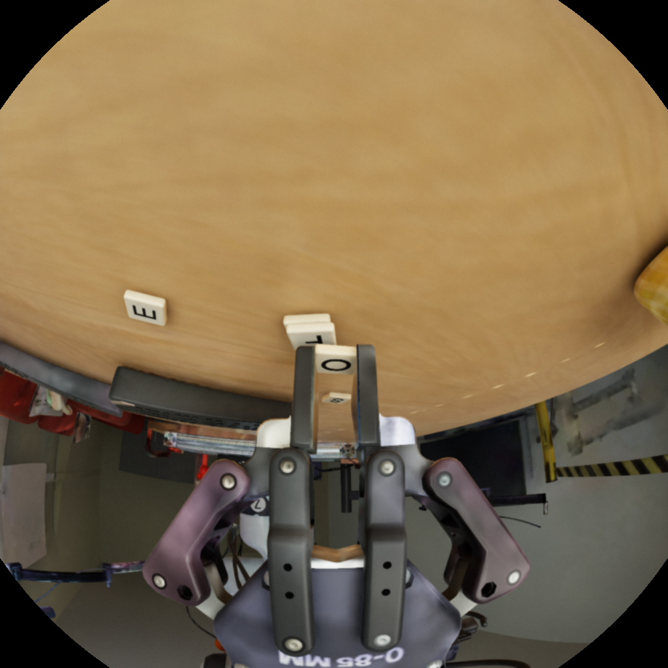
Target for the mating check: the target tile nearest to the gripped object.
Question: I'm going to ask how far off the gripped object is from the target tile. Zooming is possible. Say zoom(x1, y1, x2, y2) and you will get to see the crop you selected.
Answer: zoom(260, 250, 410, 400)
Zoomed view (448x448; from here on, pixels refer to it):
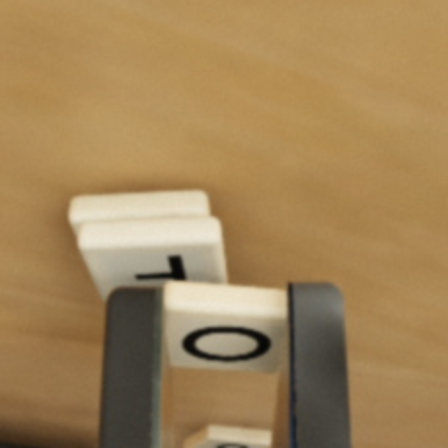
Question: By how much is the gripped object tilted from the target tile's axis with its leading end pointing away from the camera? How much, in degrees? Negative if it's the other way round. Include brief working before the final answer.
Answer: If it were straight, the gripped object would be seen about 67° from end-on
It's seen about 63° from end-on
Its tail end leans 67 - 63 = 4° closer to the camera, so its leading end points farther from the camera
Answer: +4
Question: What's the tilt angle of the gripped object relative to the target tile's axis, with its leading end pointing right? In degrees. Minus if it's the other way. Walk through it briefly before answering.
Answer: Leading end at x=225, y=316
10 mm back along its center line: x=226, y=386
If it were straight, that would be at x=226, y=387
The difference has a component of 0.9 px left
At about 7.79 px/mm, that's 0.9 / 7.79 = 0.1 mm
Its tail end leans asin(0.1 / 10) = 1° that way, so its leading end points right
Answer: +1
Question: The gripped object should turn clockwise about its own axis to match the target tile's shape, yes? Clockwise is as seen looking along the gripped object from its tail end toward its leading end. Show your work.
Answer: Across its leading end, its midline runs from x=155, y=311 to x=294, y=321
Matched to the target tile, that would run from x=156, y=318 to x=296, y=314
So it's rolled about 13° clockwise
Answer: no
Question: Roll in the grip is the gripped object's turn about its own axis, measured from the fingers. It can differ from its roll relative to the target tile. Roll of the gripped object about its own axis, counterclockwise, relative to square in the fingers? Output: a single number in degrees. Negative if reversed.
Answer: -9
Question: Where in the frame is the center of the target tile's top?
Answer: x=156, y=275
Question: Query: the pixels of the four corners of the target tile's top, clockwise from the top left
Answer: x=73, y=245, x=220, y=240, x=228, y=302, x=101, y=306
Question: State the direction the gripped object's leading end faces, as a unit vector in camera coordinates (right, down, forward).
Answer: [0.00, -0.85, 0.52]
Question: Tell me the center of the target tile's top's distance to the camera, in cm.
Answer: 11.3 cm
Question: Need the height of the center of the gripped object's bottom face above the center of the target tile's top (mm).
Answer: 6.1
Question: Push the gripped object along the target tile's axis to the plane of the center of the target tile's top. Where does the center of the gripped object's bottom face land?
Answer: x=225, y=275
